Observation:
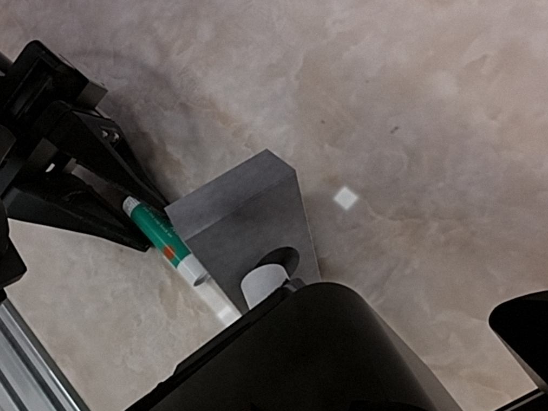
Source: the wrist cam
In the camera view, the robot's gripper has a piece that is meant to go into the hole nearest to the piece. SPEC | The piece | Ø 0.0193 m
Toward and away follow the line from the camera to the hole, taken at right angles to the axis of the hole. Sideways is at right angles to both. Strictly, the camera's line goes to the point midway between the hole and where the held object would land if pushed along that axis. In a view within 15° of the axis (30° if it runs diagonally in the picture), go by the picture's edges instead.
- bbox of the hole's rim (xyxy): [251, 246, 299, 290]
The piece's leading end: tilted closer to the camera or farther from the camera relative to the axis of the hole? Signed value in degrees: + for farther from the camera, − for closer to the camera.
-4
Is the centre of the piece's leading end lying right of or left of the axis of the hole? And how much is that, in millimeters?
left, 6.9 mm
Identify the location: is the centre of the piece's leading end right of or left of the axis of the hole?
left
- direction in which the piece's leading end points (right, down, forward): [-0.38, -0.73, 0.57]
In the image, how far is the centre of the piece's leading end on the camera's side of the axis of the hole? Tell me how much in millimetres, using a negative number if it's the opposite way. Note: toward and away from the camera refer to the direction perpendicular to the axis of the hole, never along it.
6.5
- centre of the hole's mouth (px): [276, 269]
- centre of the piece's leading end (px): [263, 279]
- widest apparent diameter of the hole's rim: 57 px
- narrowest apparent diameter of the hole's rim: 33 px
